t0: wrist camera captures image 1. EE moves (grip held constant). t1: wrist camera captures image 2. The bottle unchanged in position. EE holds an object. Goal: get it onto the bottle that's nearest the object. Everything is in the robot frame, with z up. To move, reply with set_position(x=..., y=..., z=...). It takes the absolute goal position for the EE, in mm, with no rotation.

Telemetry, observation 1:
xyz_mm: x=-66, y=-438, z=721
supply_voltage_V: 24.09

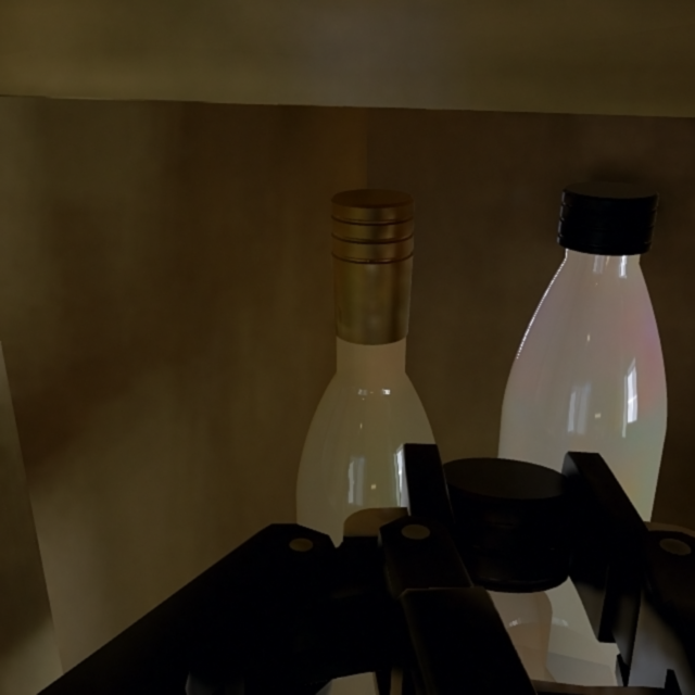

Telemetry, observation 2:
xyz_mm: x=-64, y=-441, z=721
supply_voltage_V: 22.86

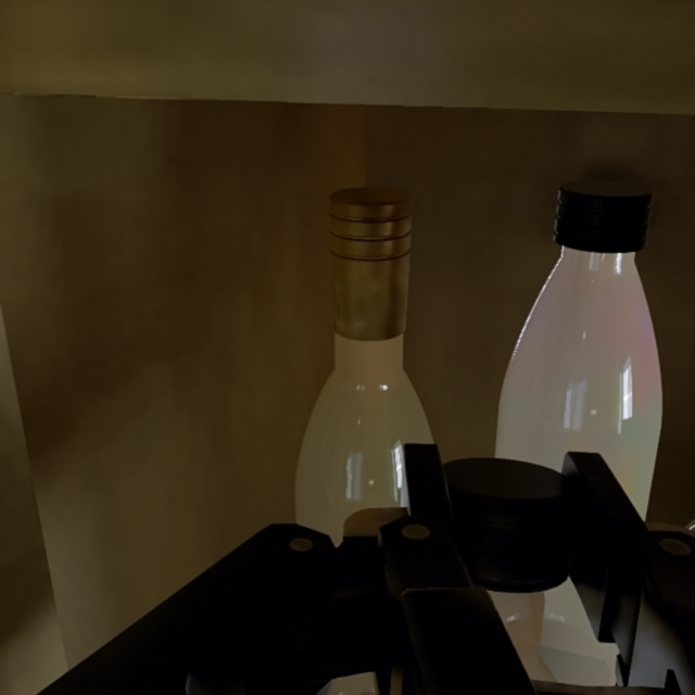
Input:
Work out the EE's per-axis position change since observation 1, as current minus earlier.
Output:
x=2, y=-3, z=0
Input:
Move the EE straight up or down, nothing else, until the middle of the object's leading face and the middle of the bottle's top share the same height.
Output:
set_position(x=-64, y=-441, z=715)
